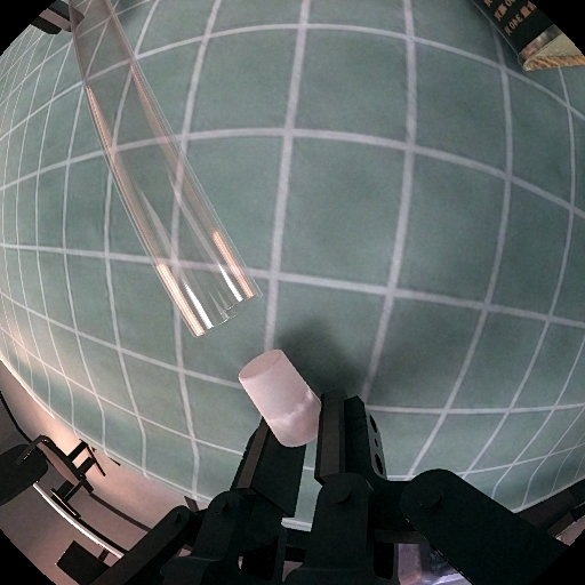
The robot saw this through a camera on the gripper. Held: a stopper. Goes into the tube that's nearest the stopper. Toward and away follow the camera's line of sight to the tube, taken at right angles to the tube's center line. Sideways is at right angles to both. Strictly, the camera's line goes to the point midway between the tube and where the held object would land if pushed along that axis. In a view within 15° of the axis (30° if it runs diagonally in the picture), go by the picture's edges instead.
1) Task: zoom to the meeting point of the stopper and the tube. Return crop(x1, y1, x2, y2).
crop(120, 260, 310, 450)
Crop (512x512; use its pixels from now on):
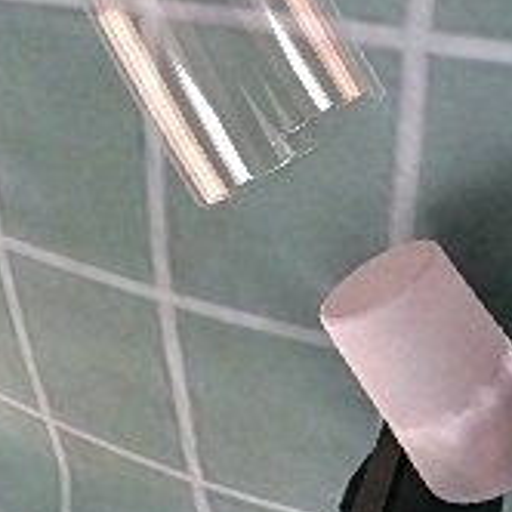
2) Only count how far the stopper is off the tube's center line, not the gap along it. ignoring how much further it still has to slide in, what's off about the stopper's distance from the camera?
it's too far
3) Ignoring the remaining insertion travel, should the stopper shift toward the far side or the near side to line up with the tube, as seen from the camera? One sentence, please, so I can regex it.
It should shift toward the near side.
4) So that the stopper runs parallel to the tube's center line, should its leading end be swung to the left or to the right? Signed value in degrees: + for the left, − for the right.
-0.2
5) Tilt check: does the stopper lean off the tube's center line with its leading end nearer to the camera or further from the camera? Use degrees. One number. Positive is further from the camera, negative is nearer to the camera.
1.1
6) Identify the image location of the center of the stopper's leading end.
(376, 277)
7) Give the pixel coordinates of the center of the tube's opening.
(292, 148)
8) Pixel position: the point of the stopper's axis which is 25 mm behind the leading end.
(484, 431)
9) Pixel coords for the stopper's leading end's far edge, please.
(365, 261)
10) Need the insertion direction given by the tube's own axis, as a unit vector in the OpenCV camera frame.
[-0.49, -0.86, -0.16]
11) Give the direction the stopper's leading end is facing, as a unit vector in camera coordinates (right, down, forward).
[-0.50, -0.86, -0.15]
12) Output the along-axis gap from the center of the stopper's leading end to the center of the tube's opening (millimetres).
18.7 mm
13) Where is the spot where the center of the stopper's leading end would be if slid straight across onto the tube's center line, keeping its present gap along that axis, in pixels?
(398, 312)
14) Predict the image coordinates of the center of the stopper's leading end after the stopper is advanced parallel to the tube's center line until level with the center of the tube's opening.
(286, 137)
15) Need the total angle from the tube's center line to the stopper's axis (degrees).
1.1°
